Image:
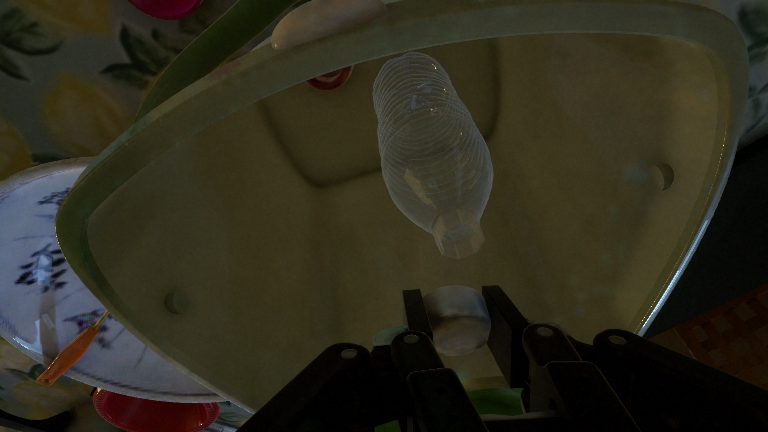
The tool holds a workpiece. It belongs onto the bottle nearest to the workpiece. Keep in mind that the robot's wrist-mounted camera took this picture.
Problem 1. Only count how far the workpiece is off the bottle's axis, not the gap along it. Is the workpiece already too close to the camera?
No

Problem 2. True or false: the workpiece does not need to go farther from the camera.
True

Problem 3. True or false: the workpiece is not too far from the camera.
False

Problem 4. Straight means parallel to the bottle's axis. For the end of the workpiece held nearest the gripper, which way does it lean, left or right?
left

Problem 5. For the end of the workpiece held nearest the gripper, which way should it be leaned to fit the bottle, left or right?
right

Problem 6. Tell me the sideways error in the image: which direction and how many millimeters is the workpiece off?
Left, 11.9 mm

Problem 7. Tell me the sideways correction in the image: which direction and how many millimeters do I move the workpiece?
Right, 11.9 mm

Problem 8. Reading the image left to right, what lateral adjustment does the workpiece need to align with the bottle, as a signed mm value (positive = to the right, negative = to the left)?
+11.9 mm
